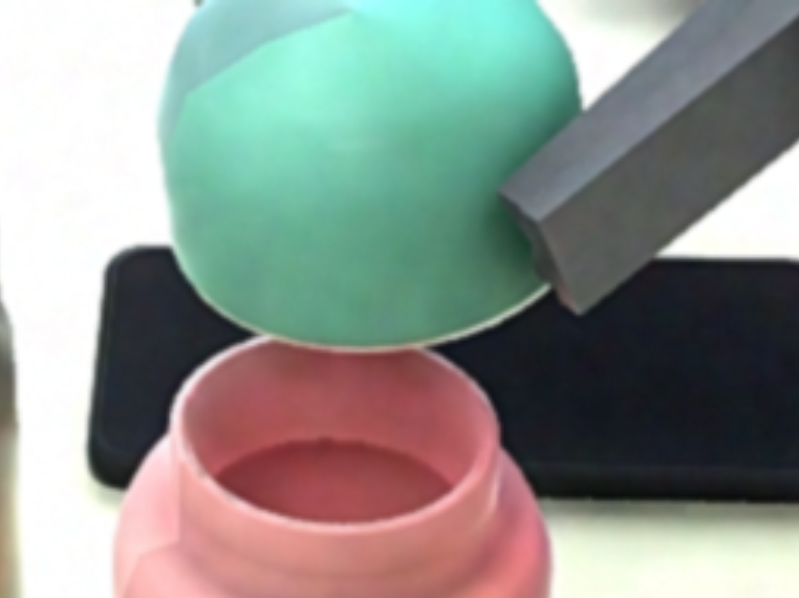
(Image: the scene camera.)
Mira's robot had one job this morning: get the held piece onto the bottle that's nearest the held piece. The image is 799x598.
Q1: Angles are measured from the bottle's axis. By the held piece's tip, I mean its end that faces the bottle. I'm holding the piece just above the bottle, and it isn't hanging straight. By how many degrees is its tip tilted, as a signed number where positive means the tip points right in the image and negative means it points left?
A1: 8°
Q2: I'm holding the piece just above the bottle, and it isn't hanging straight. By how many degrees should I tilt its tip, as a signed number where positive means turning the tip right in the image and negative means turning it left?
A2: -8°
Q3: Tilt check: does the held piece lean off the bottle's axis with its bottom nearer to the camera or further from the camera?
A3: Further
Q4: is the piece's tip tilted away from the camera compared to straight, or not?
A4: yes
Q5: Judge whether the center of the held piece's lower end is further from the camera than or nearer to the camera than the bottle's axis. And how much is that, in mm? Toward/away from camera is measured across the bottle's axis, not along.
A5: 25.9 mm further
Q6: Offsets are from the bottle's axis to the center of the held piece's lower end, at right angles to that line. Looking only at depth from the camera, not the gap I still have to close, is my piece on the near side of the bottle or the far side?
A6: It's on the far side.
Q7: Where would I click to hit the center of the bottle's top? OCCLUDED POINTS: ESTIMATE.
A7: [334, 429]
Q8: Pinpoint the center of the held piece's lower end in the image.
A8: [382, 218]
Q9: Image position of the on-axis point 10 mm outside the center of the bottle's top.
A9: [334, 380]
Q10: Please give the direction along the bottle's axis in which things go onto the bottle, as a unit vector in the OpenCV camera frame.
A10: [-0.03, 0.74, 0.67]
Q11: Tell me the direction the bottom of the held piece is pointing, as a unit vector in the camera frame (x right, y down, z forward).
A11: [0.10, 0.71, 0.69]
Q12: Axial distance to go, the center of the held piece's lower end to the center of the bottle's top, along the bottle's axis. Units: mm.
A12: 24.5 mm
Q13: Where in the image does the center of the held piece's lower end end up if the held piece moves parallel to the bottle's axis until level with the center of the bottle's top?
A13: [379, 338]
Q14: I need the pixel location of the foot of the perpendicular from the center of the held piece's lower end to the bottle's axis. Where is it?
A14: [336, 308]
